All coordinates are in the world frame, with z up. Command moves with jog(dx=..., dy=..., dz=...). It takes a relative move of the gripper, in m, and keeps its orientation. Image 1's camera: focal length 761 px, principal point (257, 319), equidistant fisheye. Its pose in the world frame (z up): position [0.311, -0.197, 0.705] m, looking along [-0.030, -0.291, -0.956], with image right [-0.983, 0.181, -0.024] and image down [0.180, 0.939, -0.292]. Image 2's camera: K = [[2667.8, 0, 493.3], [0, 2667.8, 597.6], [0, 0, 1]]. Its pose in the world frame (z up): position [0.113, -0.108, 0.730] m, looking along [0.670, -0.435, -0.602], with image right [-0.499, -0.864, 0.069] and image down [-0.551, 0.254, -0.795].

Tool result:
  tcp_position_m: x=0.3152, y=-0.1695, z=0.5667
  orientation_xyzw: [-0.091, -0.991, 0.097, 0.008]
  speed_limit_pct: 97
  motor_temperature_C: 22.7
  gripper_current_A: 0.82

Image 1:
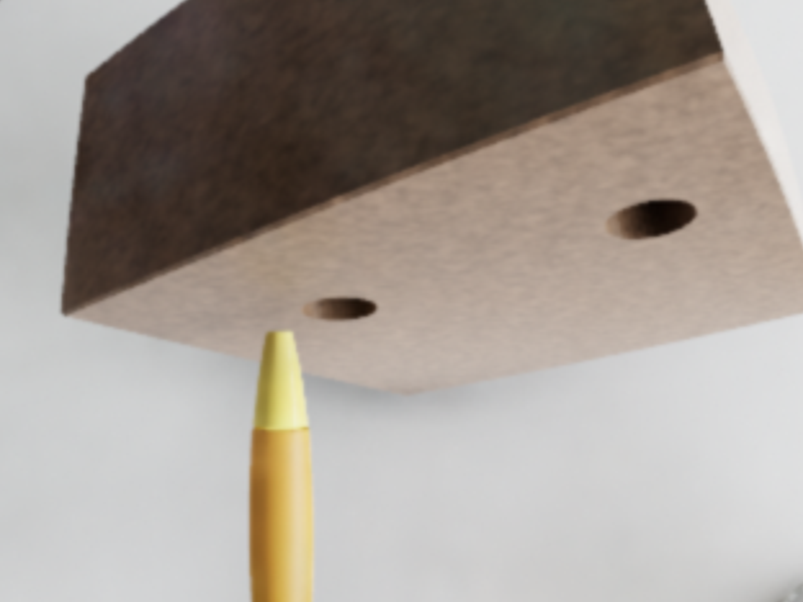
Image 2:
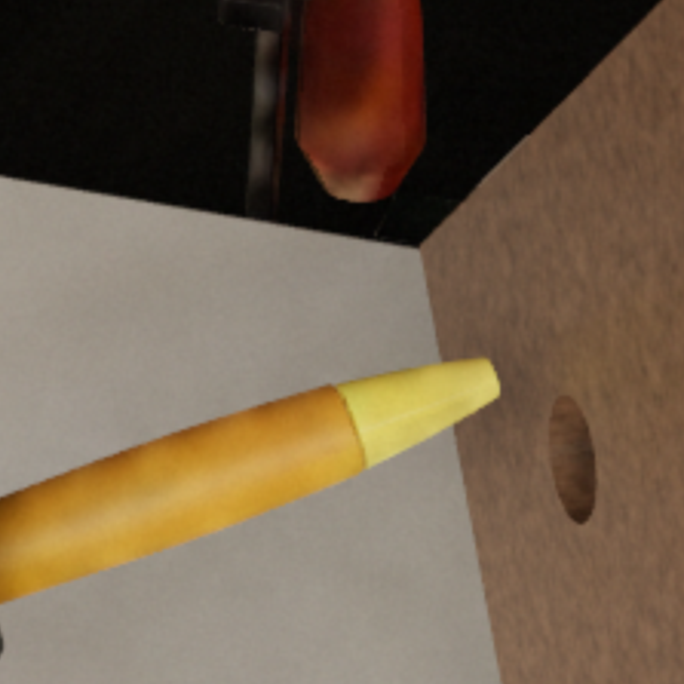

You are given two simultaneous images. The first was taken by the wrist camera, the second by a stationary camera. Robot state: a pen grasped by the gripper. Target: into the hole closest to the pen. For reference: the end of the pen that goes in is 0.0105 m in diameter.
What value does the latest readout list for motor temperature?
22.7 C
